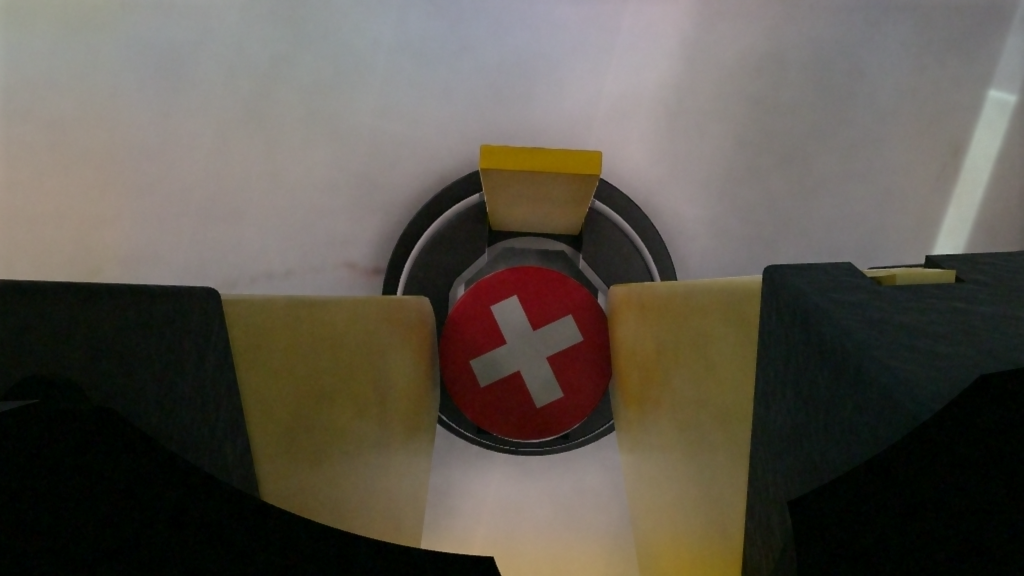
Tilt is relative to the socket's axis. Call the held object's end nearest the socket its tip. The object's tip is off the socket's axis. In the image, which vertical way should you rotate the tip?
Up
